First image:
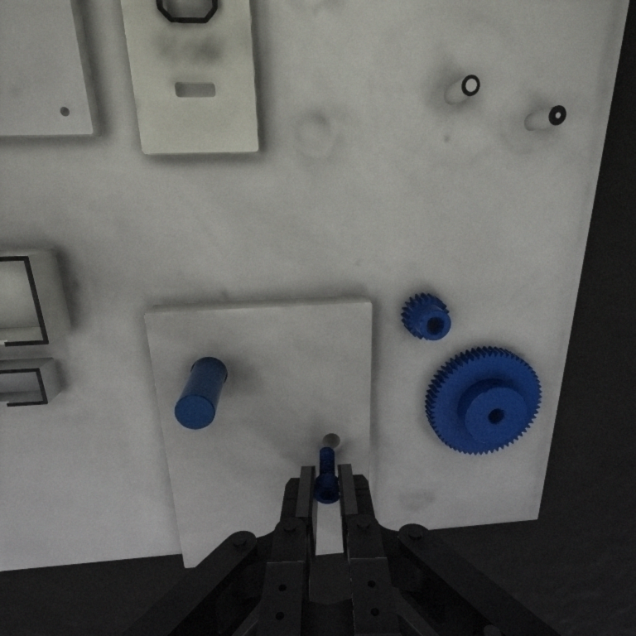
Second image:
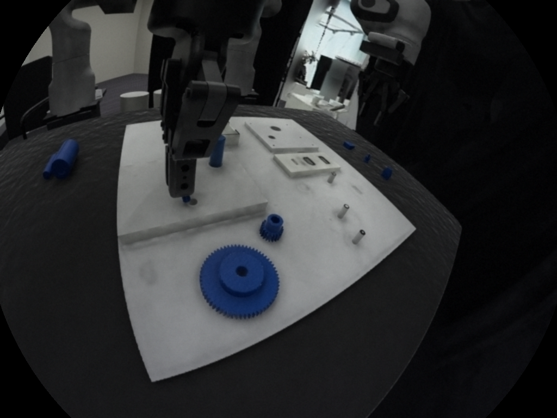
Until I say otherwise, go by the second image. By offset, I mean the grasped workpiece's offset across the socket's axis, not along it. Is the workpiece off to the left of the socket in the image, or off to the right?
It's off to the left.

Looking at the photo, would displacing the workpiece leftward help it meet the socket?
No

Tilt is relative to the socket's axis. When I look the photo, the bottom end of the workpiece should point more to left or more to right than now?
left

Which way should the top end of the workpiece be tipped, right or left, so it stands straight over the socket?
It should be tipped right.
